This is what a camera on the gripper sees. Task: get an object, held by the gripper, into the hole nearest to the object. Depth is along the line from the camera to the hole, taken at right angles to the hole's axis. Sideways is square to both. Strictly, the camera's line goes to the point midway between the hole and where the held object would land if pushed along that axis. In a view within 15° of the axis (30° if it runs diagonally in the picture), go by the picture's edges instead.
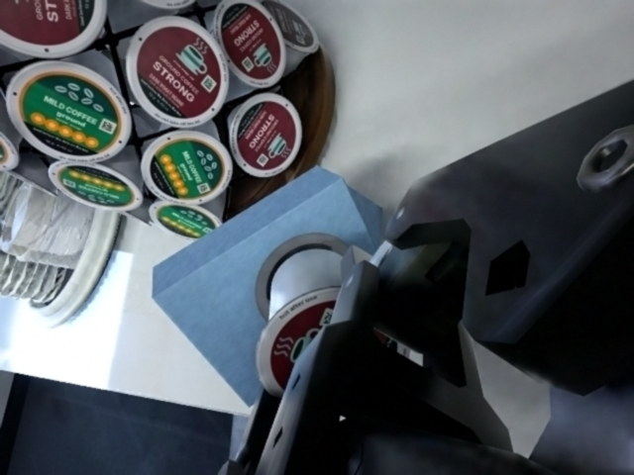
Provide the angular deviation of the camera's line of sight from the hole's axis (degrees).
33
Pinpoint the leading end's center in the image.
(314, 286)
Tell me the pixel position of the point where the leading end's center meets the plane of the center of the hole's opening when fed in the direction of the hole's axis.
(308, 279)
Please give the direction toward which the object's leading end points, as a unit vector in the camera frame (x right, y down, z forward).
[-0.15, -0.38, 0.91]
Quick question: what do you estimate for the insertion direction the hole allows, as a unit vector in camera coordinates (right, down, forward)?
[-0.36, -0.32, 0.88]
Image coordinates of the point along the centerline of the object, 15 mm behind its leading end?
(320, 306)
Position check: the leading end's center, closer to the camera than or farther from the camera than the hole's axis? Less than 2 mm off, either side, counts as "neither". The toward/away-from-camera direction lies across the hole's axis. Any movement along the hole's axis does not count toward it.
Closer
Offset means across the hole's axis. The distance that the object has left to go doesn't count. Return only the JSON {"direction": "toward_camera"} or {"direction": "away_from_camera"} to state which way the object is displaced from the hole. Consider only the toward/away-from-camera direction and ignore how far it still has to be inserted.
{"direction": "toward_camera"}
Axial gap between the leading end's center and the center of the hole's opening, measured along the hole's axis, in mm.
7 mm
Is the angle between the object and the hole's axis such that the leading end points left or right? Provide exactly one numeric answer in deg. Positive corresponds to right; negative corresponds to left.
11
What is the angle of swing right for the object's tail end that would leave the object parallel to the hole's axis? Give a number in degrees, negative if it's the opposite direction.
11
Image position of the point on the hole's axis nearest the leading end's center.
(315, 293)
